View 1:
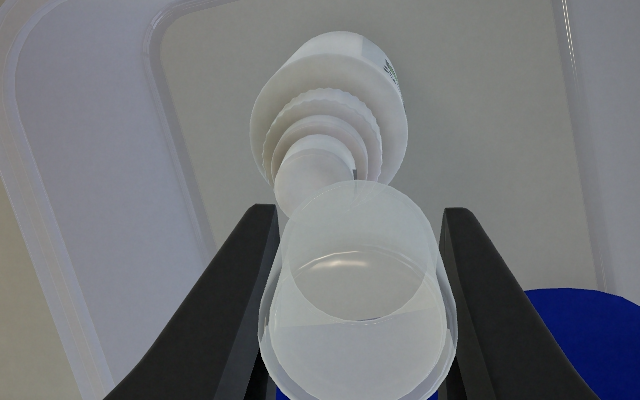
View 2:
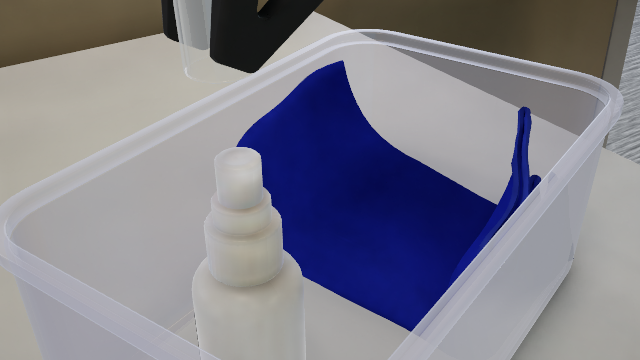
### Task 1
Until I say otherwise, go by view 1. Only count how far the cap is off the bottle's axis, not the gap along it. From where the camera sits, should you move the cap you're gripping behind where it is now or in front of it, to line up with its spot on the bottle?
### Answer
In front
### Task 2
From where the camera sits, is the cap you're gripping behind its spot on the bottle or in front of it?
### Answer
Behind
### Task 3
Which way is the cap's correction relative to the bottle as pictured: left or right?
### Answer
Left
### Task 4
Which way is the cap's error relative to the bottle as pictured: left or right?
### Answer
Right
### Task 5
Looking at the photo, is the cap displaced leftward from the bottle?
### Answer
No
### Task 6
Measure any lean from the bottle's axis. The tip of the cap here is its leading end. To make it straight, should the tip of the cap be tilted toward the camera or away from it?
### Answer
The tip should be tilted 1.6° toward the camera.
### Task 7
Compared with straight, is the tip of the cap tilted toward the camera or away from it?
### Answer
The tip is tilted 1.6° away from the camera.
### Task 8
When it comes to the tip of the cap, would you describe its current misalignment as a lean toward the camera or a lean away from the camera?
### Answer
Away
